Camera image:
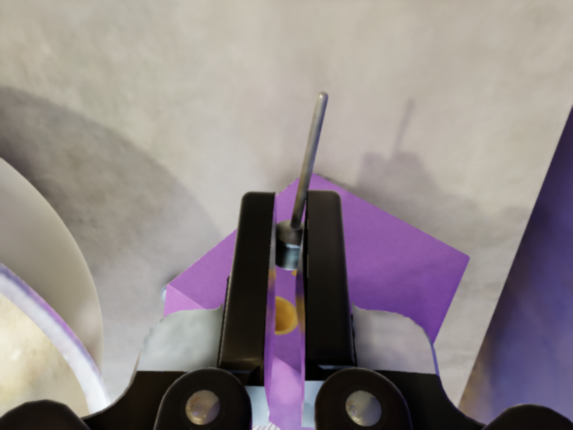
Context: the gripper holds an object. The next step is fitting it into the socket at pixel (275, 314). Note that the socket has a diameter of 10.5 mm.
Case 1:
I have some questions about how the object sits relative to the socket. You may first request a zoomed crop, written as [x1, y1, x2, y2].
[110, 70, 460, 420]
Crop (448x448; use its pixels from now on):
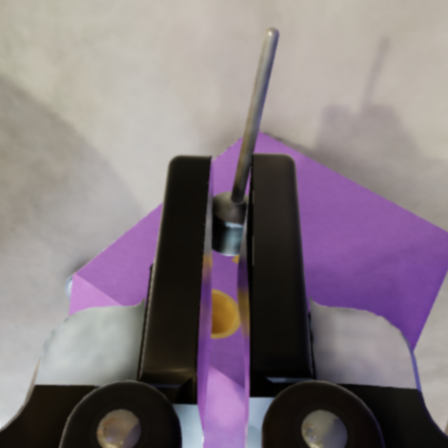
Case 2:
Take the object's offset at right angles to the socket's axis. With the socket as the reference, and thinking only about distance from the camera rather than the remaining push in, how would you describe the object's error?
Closer to the camera than the target
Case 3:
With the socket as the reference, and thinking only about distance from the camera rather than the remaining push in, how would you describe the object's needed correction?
Further from the camera
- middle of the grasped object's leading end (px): [227, 242]
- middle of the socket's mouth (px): [211, 312]
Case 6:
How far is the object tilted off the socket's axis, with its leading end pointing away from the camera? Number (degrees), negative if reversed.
-1
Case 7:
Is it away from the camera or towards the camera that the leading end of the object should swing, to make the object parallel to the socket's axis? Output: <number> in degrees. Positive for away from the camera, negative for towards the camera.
1
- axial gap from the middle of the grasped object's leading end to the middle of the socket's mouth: 27.6 mm
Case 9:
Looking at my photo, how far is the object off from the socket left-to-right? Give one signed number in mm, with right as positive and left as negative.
-1.2 mm
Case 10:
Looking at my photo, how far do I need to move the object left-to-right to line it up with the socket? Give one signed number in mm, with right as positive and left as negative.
+1.2 mm
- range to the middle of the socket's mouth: 12.7 cm
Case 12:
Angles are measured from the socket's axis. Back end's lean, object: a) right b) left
b
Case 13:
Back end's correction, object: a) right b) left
a
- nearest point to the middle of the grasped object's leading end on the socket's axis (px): [243, 216]
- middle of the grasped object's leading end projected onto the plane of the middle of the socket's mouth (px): [196, 339]
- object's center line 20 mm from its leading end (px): [248, 144]
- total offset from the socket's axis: 7.8 mm
